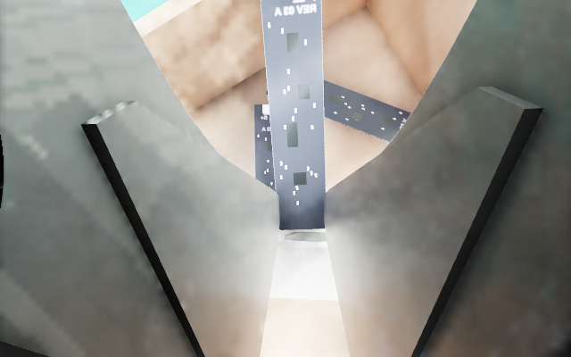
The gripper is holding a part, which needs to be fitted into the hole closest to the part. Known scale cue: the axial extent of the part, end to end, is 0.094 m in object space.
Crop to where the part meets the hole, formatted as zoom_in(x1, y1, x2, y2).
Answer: zoom_in(200, 20, 480, 300)
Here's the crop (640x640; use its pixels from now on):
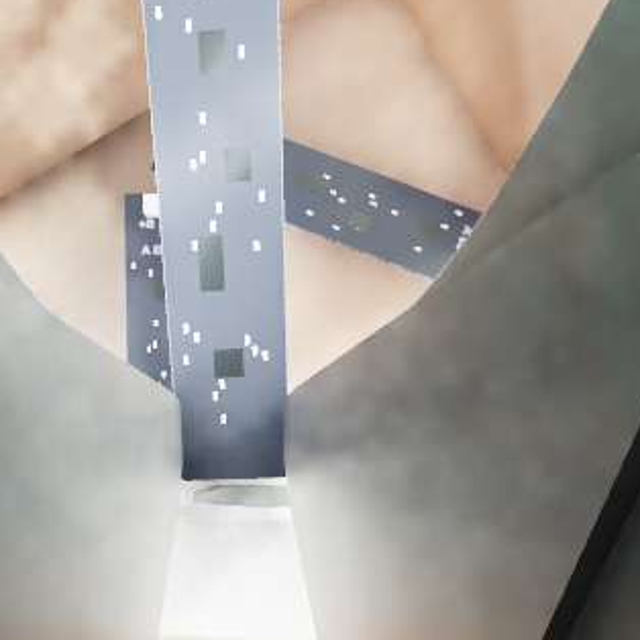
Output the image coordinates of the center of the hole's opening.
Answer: [274, 496]
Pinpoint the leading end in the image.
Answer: [234, 478]
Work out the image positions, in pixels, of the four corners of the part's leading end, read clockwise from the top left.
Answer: [180, 478], [289, 475], [289, 477], [180, 481]
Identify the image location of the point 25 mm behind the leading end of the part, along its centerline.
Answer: [228, 345]
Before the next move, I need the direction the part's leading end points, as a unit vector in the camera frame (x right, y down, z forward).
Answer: [0.06, 0.96, 0.29]
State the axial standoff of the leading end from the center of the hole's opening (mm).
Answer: 2.7 mm
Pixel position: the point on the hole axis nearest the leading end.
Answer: [275, 483]
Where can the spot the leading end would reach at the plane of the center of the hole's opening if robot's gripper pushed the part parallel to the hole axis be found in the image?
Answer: [234, 491]
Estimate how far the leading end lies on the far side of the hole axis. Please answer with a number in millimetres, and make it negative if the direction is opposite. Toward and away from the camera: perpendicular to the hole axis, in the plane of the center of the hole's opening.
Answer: 1.0
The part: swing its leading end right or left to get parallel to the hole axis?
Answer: left
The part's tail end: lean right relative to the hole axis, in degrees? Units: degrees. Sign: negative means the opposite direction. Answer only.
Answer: -4
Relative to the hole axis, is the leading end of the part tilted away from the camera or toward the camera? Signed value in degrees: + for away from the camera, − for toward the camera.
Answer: -2
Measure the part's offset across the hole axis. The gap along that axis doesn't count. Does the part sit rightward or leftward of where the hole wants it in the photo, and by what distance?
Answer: Leftward, 7.3 mm
